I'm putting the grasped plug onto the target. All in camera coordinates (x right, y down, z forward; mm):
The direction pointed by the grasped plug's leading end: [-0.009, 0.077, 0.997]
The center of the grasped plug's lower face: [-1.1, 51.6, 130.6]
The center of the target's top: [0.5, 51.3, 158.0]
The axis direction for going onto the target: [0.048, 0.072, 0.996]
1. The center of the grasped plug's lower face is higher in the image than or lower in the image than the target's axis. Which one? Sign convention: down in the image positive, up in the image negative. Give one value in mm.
2.3

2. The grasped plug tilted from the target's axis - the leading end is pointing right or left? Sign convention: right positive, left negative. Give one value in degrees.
-3

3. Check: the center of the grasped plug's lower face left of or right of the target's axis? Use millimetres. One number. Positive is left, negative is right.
0.3

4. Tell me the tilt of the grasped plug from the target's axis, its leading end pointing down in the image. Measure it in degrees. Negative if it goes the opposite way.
0
